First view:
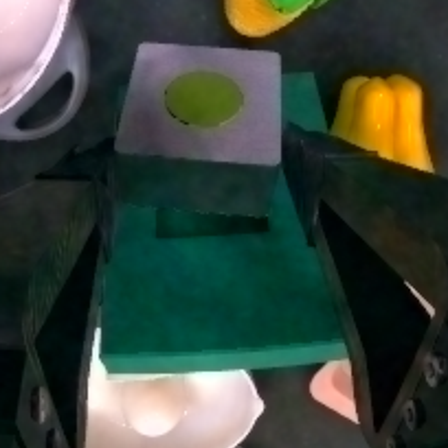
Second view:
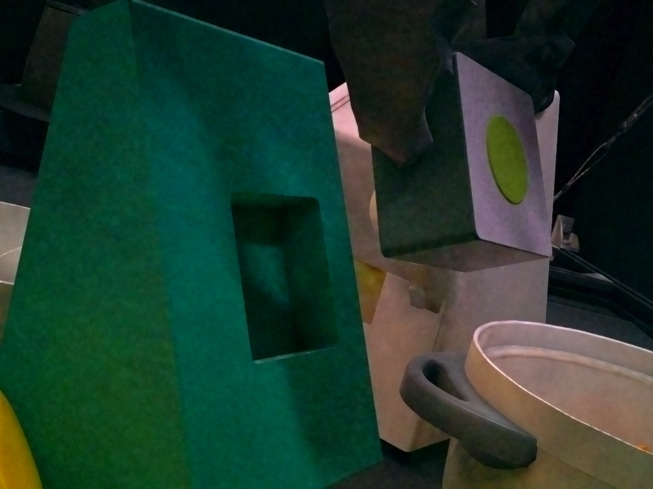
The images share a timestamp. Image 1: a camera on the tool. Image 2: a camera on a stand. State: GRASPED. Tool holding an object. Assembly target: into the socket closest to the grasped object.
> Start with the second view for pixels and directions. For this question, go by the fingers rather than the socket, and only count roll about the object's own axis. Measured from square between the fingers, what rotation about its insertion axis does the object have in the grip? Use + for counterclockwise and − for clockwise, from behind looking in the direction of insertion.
-9°
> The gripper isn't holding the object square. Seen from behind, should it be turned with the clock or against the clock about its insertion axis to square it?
It should be turned against the clock.
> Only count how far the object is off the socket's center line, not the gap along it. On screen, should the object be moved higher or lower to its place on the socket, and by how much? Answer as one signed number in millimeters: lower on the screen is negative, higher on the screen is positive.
-15 mm
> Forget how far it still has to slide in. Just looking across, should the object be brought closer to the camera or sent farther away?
closer
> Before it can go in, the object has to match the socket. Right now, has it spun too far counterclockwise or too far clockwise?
clockwise
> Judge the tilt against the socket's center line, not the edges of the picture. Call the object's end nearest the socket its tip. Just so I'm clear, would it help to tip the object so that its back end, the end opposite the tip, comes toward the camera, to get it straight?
No
